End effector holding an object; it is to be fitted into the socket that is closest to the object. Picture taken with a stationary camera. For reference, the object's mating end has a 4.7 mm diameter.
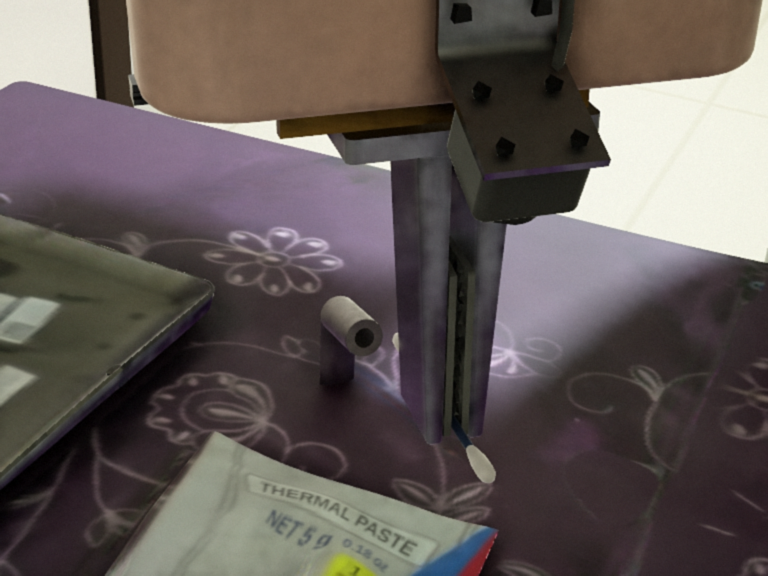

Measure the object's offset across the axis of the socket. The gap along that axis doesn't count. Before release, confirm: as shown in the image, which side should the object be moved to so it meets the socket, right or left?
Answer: Left
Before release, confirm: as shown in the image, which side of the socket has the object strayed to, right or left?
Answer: Right
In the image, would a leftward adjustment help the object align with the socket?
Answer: Yes
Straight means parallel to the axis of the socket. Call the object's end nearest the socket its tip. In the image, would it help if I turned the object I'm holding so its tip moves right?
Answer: No
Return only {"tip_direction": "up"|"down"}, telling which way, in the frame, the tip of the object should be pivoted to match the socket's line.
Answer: {"tip_direction": "down"}
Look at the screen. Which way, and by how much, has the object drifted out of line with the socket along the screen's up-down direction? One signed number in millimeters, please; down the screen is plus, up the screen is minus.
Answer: -5.7 mm
